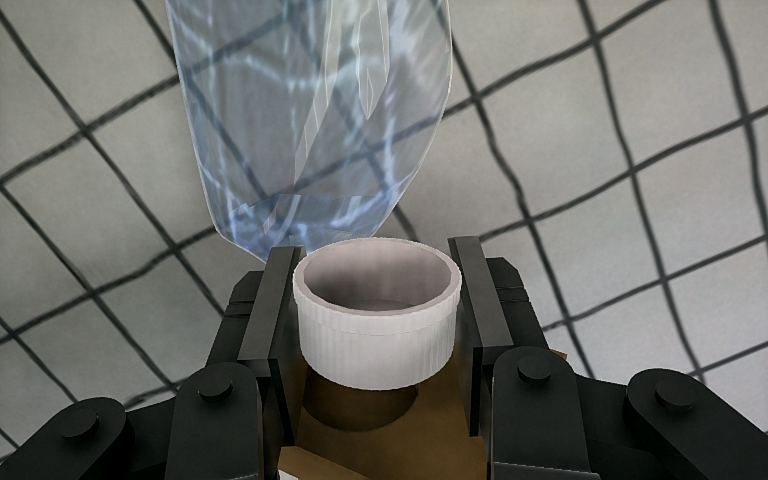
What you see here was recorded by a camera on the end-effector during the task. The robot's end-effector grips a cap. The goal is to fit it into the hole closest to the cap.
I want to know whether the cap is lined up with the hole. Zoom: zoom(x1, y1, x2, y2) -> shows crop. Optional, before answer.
zoom(210, 180, 510, 480)
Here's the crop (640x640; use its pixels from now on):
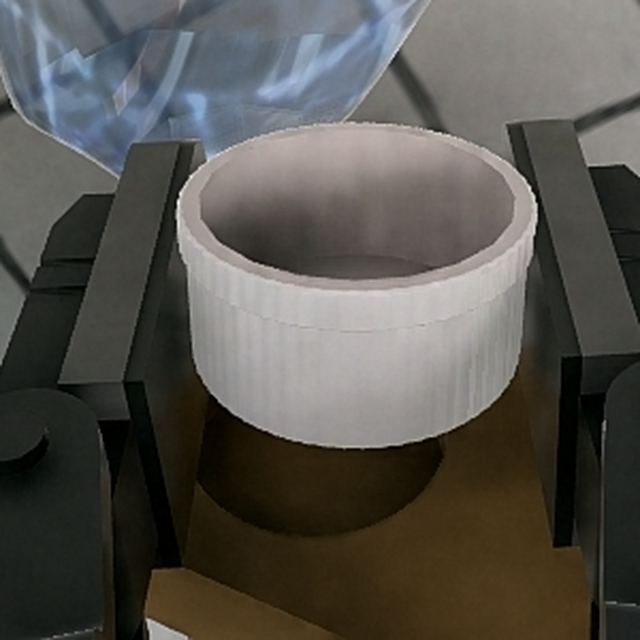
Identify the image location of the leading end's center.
x=356, y=348
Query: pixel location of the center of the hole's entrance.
x=316, y=418
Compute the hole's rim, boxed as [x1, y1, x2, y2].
[182, 319, 448, 536]
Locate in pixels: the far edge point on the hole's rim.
x=316, y=319
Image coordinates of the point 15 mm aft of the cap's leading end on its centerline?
x=357, y=210
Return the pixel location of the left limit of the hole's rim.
x=182, y=421
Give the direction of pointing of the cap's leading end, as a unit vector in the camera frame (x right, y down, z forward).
[-0.01, 0.91, 0.42]
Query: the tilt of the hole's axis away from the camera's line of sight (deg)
37.9°
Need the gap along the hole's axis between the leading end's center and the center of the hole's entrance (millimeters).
29.4 mm
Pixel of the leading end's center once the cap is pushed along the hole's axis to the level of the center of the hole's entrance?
x=355, y=525
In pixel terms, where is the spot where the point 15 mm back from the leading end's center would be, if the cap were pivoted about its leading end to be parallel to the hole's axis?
x=357, y=233
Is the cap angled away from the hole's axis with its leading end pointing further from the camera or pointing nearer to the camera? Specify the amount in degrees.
nearer, 13.6°
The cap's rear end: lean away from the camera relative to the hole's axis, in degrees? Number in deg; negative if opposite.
13.6
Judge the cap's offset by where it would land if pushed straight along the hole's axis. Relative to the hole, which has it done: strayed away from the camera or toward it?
toward
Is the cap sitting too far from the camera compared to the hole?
No
